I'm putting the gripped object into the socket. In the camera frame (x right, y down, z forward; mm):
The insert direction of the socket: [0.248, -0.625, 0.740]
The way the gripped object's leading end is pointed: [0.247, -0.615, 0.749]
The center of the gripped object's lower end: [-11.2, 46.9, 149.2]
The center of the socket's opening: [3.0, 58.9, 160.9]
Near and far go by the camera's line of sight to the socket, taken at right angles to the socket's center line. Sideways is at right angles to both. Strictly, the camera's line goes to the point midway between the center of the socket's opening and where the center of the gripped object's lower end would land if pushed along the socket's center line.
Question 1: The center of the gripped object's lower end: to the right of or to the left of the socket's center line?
left
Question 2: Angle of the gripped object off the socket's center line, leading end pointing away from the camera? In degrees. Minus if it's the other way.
+1
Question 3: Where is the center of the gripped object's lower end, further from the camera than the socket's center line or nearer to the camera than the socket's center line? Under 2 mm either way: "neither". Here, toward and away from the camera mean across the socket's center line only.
nearer
